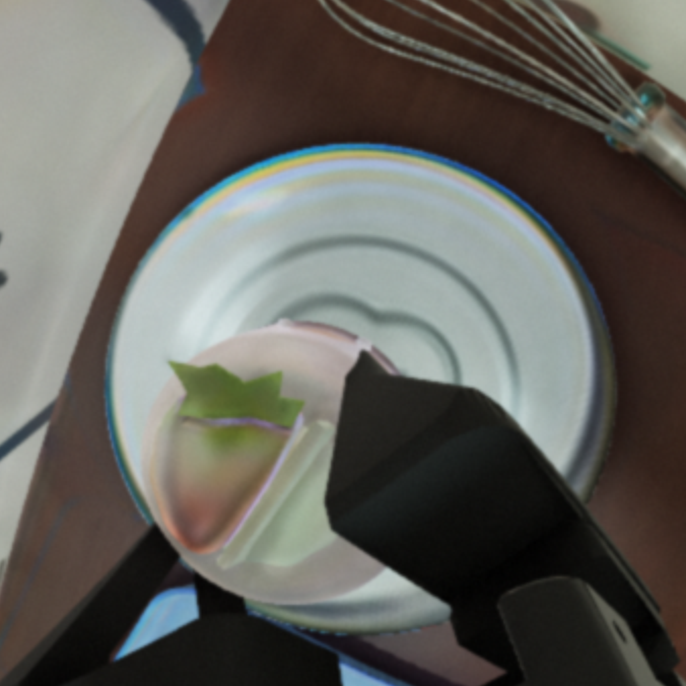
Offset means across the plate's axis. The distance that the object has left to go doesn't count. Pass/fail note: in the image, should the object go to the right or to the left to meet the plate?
To the right
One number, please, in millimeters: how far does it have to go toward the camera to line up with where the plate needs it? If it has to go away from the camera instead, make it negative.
-11 mm
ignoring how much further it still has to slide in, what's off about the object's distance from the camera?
it's too close
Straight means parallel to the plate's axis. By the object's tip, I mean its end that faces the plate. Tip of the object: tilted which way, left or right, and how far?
2.8° to the right
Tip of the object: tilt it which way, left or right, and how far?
2.8° to the left
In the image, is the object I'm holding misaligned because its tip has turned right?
Yes
